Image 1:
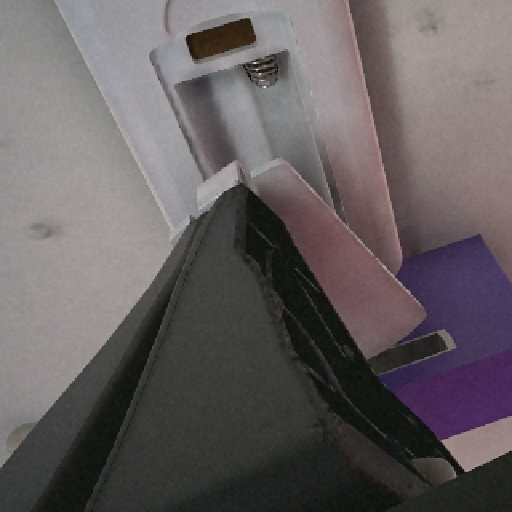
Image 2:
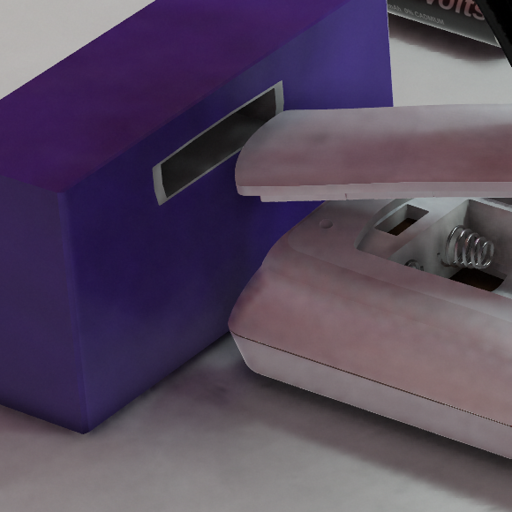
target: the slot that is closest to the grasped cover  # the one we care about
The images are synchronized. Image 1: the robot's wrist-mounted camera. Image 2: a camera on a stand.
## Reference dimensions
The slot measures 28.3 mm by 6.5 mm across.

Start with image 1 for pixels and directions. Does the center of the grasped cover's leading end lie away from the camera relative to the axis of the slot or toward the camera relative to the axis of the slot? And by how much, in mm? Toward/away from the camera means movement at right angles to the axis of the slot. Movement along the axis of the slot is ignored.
0.5 mm away

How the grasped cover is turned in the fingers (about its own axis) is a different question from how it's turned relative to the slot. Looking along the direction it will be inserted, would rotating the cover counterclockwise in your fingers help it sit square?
No

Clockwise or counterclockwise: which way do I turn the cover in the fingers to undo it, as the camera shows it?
clockwise

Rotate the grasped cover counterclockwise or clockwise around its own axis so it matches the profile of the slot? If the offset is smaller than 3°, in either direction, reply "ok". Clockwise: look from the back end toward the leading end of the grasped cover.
ok

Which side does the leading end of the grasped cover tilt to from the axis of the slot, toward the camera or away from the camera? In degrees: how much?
8° away

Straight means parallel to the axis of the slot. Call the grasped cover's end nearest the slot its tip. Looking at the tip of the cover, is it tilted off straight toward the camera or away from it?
Away
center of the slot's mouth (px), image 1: (389, 359)
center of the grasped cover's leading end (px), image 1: (387, 344)
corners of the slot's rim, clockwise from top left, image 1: (331, 368), (439, 331), (448, 350), (337, 388)
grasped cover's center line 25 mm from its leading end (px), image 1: (332, 295)
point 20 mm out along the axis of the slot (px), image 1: (374, 303)
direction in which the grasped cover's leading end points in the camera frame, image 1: [0.48, 0.48, 0.73]
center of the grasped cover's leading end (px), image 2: (244, 153)
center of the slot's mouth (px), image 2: (219, 142)
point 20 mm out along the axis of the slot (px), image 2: (325, 173)
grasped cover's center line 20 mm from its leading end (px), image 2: (370, 151)
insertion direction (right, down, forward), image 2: [-0.75, -0.25, 0.61]
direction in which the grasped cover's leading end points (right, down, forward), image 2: [-0.92, 0.01, 0.40]
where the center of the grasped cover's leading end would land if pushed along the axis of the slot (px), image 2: (218, 145)
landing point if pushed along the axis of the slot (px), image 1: (390, 357)

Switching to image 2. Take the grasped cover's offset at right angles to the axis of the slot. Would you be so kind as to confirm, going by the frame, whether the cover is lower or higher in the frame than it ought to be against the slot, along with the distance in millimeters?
Lower, 0.6 mm

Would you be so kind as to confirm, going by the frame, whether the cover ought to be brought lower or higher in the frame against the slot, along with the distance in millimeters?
Higher, 0.6 mm
